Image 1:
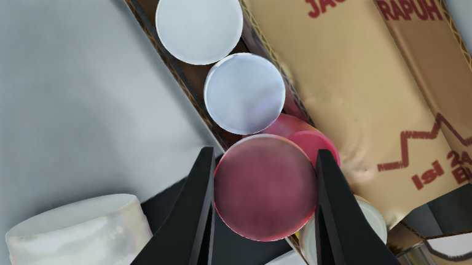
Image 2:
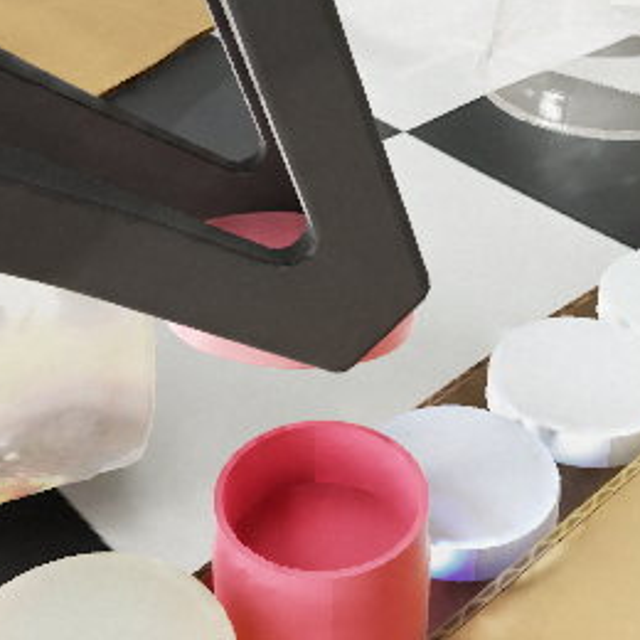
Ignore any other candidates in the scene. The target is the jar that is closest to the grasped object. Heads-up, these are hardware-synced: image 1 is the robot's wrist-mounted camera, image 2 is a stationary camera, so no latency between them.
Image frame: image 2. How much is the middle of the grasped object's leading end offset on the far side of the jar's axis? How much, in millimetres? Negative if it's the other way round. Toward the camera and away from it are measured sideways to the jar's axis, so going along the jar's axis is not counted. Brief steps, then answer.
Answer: Image 2: leading end at (289, 317), jar at (321, 493)
Image 1: leading end at (264, 184), jar at (304, 167)
Let g be the gap along the axis, d the offset away from image 2's camera, and s the offset to the right in image 2
s ≈ -3.6 mm
In image 2 it looks 20.6 mm out along the axis: 0.71 g + 0.7 d + 0.01 s = 20.6
In image 1 it looks -5.7 mm out along the axis: 0.41 g - 0.79 d - 0.47 s = -5.7
Solving: g = 13.1 mm, d = 16.2 mm
Answer: 16.2
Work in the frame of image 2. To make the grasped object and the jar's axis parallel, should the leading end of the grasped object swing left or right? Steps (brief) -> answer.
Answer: Leading end at (289, 317)
10 mm back along its center line: (294, 239)
If it were straight, that would be at (288, 249)
The difference has a component of 5.9 px right
At about 8.35 px/mm, that's 5.9 / 8.35 = 0.7 mm
Its tail end leans asin(0.7 / 10) = 4° that way, so its leading end points left
Answer: Right
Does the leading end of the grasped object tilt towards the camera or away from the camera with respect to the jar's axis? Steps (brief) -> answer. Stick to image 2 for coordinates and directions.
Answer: Leading end at (289, 317)
10 mm back along its center line: (294, 239)
If it were straight, that would be at (288, 249)
The difference has a component of 11.7 px away from the camera
At about 4.61 px/mm, that's 11.7 / 4.61 = 2.5 mm
Its tail end leans asin(2.5 / 10) = 14° that way, so its leading end points towards the camera
Answer: Towards
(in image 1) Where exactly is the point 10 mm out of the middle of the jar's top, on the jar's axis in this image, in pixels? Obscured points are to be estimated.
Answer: (314, 176)
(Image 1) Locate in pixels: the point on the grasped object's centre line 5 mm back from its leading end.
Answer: (265, 187)
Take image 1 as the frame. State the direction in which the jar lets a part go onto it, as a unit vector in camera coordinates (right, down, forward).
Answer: [-0.19, -0.20, 0.96]
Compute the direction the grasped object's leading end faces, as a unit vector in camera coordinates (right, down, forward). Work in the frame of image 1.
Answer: [0.05, -0.09, 0.99]
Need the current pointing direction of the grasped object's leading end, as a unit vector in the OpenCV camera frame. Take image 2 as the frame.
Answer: [-0.07, 0.98, 0.21]
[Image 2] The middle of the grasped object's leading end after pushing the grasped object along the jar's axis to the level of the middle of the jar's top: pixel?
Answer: (291, 400)
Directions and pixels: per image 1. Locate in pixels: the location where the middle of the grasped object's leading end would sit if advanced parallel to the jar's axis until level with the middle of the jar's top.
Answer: (255, 172)
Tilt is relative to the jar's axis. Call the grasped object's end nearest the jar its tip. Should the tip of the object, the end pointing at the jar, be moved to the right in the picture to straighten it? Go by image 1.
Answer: No
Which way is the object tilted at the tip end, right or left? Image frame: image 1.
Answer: Right
